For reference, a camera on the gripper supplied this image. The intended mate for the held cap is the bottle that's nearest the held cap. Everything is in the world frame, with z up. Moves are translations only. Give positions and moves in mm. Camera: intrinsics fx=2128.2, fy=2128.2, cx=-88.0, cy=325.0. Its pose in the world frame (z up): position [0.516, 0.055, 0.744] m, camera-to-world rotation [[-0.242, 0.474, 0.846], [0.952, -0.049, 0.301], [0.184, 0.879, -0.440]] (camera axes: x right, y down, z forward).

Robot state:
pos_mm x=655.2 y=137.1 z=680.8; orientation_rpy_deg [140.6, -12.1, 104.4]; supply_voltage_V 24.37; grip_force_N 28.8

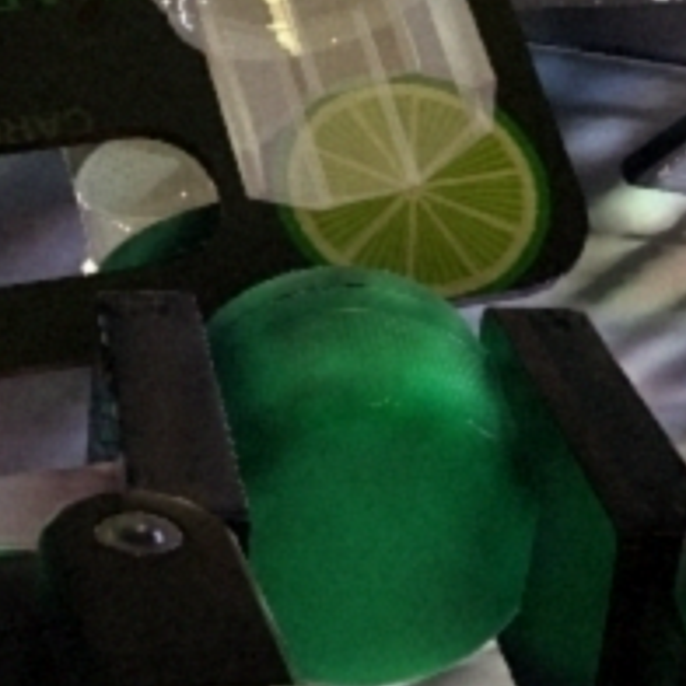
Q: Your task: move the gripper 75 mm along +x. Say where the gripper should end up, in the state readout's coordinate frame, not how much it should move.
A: x=730.2 y=137.1 z=680.8

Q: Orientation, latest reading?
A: [140.6, -12.1, 104.4]

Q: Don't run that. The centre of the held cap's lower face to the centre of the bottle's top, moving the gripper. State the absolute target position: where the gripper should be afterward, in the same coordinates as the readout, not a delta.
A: x=640.8 y=138.7 z=665.3
